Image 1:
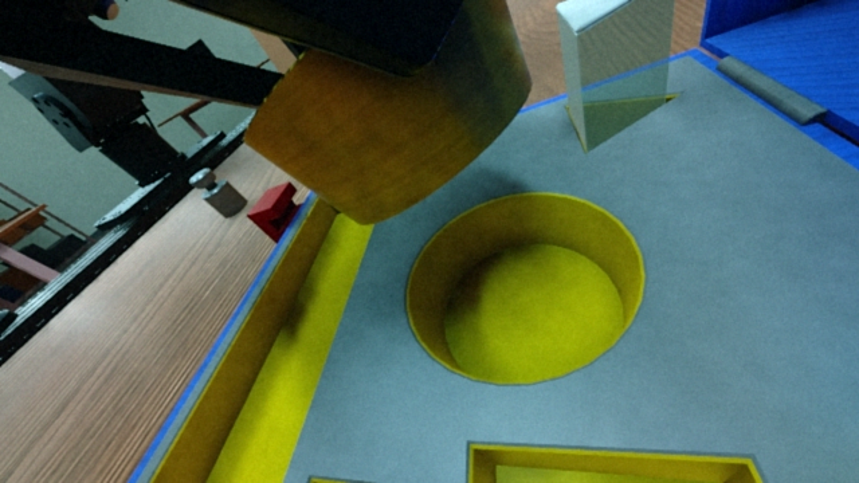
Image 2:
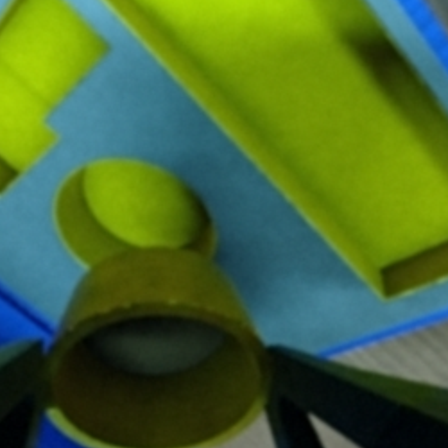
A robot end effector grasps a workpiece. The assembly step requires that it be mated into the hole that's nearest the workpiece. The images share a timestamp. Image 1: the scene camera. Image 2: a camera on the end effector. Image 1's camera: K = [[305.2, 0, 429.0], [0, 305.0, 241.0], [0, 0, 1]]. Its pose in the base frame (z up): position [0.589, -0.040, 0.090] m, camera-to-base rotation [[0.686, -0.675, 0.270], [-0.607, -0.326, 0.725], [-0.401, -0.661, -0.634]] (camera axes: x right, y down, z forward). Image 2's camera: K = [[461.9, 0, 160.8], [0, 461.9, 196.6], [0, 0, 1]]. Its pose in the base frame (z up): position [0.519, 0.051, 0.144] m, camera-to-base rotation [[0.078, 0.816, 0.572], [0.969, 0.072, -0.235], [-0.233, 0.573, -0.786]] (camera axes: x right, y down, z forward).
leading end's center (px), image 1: (433,150)
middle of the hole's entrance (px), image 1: (506,265)
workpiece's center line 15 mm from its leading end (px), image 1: (391,95)
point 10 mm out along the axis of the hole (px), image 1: (496,240)
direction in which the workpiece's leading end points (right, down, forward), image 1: [0.61, 0.67, 0.43]
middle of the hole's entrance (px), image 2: (132,232)
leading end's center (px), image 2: (154,314)
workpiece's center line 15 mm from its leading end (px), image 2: (155,354)
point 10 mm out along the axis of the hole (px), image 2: (124,251)
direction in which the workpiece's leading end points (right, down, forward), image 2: [-0.04, -0.50, 0.86]
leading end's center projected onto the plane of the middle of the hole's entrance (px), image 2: (176,245)
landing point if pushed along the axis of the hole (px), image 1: (473,237)
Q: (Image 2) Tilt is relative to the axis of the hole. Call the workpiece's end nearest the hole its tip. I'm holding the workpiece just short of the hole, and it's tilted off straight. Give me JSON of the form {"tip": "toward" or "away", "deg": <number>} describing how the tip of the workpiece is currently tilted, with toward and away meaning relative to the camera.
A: {"tip": "away", "deg": 10}
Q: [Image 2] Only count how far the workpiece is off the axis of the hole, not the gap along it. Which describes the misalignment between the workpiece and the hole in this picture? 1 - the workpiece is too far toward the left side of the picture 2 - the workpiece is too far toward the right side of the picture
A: 2
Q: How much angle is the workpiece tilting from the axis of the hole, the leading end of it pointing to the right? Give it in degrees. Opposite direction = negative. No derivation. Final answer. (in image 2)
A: -13
